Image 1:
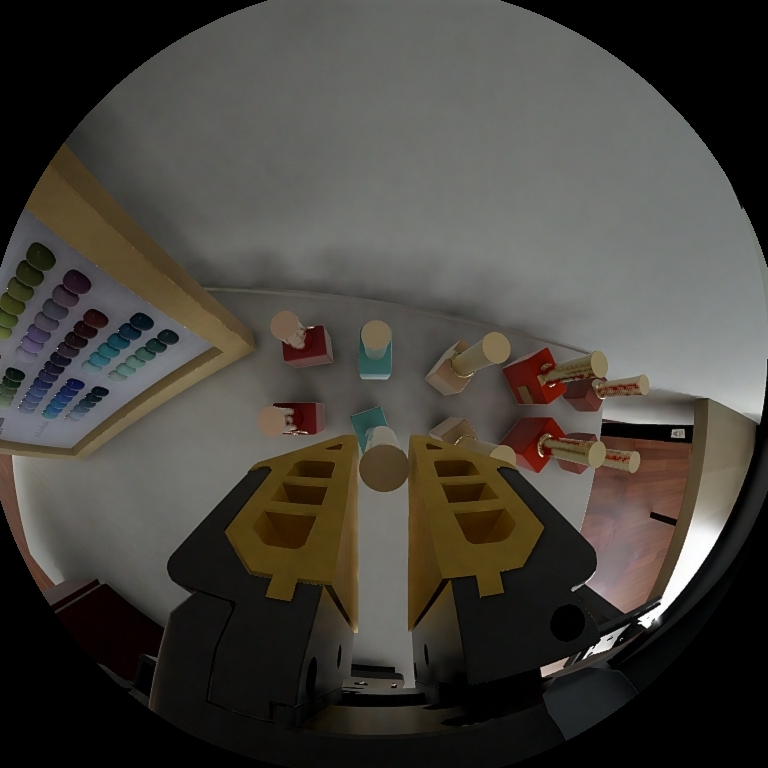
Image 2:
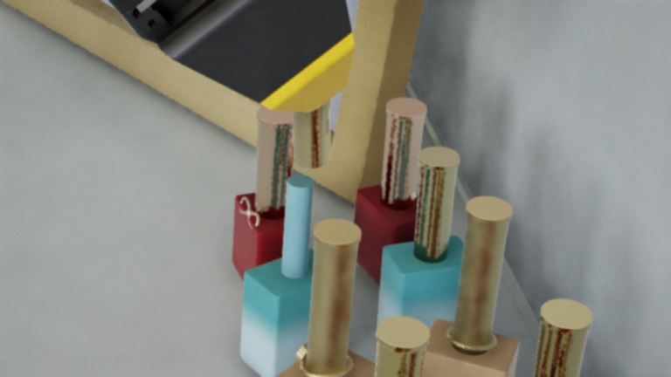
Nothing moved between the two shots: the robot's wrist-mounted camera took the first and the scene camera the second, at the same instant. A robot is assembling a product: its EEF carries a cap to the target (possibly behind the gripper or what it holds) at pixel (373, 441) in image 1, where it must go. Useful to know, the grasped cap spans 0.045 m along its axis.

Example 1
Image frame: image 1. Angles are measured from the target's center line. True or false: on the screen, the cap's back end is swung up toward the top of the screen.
False
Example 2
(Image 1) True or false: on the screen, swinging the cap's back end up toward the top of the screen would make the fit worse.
False
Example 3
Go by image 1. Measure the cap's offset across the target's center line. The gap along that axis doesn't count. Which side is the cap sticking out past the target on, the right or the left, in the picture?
right
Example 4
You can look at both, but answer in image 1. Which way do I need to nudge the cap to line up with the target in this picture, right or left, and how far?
Left, 3.9 mm
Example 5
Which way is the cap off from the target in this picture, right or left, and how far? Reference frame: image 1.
Right, 3.9 mm
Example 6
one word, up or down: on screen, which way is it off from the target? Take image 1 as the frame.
up
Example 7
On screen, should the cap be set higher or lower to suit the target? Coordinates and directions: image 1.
lower
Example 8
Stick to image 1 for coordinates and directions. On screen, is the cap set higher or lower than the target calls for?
higher
